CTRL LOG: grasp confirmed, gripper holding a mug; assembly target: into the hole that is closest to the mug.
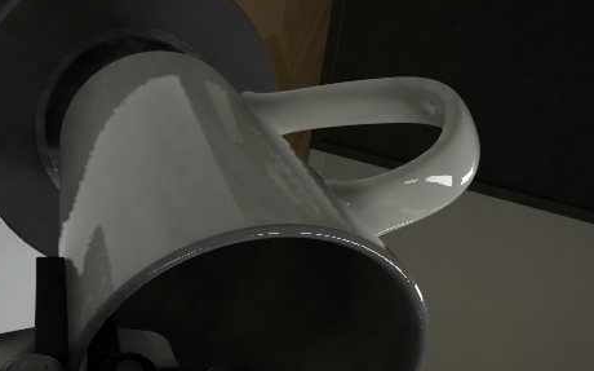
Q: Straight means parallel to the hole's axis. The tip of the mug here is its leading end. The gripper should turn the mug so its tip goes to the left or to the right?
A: So the tip goes to the left.

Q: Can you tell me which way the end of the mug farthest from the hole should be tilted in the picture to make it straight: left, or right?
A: Right

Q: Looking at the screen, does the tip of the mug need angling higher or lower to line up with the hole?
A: Lower
